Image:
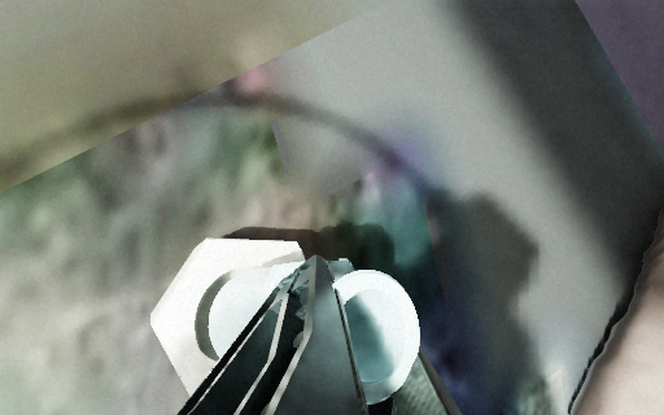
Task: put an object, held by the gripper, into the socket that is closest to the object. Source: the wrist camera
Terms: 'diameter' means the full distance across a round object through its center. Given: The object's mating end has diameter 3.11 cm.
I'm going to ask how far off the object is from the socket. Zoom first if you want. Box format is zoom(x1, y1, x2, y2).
zoom(110, 130, 390, 410)
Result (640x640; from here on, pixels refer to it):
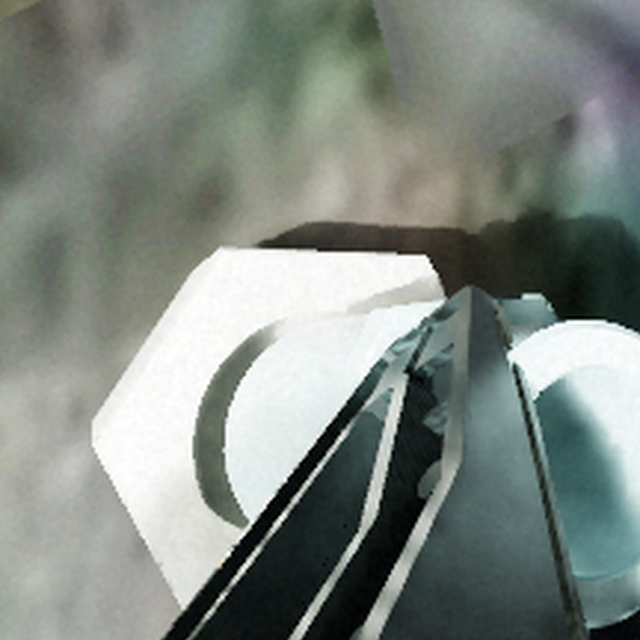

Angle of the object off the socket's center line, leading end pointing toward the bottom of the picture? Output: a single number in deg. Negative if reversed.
+1

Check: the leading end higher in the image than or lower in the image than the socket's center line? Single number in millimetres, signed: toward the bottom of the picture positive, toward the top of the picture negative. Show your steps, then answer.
Leading end at (338, 435), socket at (322, 436)
Gap along the axis ≈ 8.7 mm
Pushed straight in, it lands at (325, 430)
Its miss has a component of 5.5 px toward the top of the picture
Scale that way ≈ 7.16 px/mm
Offset = 5.5 / 7.16 = 0.8 mm
=> -0.8

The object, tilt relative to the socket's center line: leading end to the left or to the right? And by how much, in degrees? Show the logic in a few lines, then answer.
Leading end at (338, 435)
50 mm back along its center line: (530, 461)
If it were straight, that would be at (462, 478)
The difference has a component of 70.5 px to the right
At about 10.15 px/mm, that's 70.5 / 10.15 = 6.9 mm
Its back end leans asin(6.9 / 50) = 8° that way, so its leading end points to the left
=> left, 8°
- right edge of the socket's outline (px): (442, 432)
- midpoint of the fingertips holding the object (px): (541, 414)
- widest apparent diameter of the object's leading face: 238 px
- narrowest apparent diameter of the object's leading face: 214 px
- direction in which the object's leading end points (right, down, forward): [-0.50, 0.17, 0.85]
